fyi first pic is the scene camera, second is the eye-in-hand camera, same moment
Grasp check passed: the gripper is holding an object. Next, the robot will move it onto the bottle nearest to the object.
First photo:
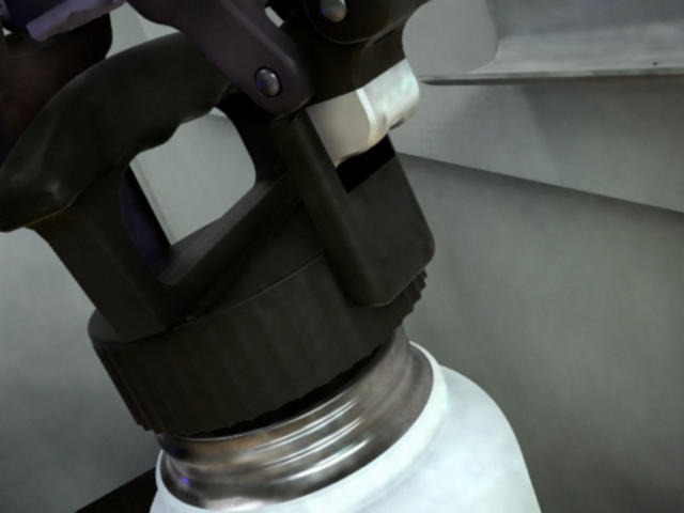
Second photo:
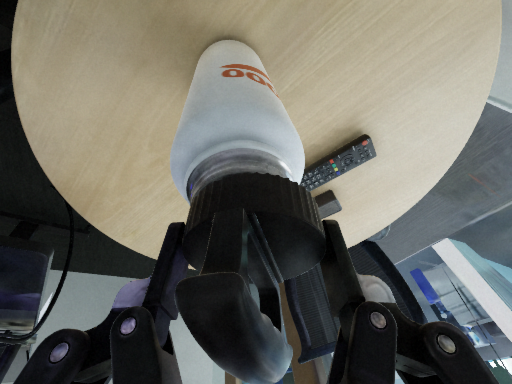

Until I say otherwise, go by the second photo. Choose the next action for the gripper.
Tilt the object's tail end 6° right, pivoting on its leading end. Shift the object 0.53 cm left. Then slide it straight on.
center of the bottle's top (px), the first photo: (271, 357)
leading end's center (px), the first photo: (279, 335)
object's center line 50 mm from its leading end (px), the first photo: (167, 125)
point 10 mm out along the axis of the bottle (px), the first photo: (254, 319)
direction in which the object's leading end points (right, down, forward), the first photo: [0.42, 0.86, 0.31]
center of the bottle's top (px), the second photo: (243, 212)
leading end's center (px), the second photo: (254, 220)
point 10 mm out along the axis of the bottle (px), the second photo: (244, 226)
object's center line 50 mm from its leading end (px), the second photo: (255, 326)
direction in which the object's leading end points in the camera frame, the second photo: [-0.02, -0.71, 0.70]
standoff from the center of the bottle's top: 0.60 cm
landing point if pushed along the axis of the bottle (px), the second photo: (253, 211)
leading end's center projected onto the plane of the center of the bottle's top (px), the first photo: (289, 359)
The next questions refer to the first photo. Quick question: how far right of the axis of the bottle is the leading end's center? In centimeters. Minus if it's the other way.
+0.34
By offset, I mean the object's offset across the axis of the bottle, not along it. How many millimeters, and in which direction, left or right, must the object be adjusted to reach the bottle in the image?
3.4 mm, left
